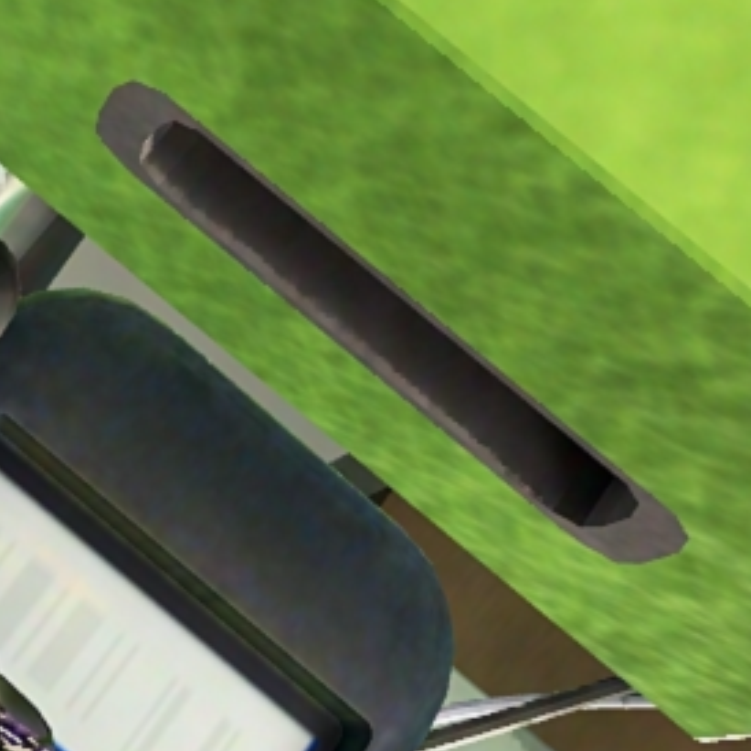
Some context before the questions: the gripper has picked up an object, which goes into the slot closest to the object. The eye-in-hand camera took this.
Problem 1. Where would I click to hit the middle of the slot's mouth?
(381, 329)
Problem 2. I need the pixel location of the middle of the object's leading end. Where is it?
(274, 426)
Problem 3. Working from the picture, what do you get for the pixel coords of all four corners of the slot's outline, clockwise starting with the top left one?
(169, 107), (656, 508), (577, 534), (130, 164)
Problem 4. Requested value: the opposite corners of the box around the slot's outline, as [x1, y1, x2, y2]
[130, 107, 656, 534]
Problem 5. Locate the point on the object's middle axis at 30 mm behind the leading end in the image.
(68, 699)
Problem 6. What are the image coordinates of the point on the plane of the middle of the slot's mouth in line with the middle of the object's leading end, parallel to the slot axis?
(365, 306)
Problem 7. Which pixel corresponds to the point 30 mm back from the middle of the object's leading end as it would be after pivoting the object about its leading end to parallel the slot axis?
(69, 694)
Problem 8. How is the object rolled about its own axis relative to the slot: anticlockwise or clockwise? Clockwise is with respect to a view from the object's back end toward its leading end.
clockwise
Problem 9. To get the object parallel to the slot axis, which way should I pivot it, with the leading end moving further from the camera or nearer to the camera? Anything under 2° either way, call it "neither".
further
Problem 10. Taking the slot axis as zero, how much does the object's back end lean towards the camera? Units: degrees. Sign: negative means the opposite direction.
-5
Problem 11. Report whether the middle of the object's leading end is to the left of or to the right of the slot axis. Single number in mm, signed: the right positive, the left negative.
-2
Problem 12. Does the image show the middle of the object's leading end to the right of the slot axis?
no
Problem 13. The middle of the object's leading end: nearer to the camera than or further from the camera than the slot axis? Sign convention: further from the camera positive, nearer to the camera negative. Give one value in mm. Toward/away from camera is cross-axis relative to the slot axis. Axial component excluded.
-2
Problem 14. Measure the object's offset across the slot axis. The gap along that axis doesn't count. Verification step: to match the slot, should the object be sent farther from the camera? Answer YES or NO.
YES
